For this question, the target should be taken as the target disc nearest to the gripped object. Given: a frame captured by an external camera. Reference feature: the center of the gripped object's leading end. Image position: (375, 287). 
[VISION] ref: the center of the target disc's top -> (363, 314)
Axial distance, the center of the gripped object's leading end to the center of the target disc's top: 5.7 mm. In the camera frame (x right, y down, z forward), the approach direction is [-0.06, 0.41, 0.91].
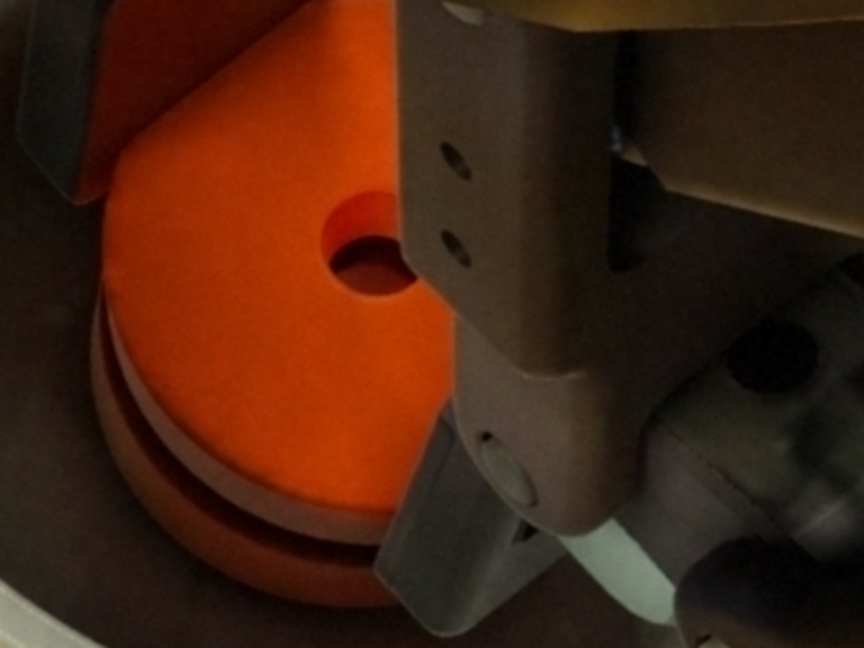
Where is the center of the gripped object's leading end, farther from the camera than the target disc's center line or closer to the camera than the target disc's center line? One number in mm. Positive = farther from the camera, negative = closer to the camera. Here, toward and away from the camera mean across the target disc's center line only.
-0.2

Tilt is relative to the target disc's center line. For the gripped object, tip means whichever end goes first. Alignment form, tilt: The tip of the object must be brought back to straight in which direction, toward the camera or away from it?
The tip must be brought back 6° toward the camera.

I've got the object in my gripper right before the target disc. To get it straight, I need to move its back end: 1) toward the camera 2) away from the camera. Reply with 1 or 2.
2

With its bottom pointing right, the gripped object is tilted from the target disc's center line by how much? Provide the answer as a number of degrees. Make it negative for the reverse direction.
4

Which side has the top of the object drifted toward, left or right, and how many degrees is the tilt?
Left, 4°

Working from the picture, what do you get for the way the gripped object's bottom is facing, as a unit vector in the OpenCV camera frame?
[0.03, 0.33, 0.94]

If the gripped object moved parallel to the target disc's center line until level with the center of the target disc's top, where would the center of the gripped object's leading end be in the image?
(366, 318)

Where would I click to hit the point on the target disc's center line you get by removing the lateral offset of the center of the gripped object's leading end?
(372, 283)
